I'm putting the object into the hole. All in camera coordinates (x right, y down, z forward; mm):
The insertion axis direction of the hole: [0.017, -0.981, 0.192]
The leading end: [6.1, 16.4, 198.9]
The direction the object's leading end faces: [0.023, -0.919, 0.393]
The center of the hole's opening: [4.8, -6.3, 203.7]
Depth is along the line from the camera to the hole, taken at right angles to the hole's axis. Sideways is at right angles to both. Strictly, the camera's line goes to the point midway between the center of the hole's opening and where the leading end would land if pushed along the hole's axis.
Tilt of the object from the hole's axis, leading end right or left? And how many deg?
0°
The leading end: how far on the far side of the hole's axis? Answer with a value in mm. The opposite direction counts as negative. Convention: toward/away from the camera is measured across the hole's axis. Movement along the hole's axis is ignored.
0
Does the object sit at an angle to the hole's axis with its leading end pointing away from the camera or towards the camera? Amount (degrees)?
12° away
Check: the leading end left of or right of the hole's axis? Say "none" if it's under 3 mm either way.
none
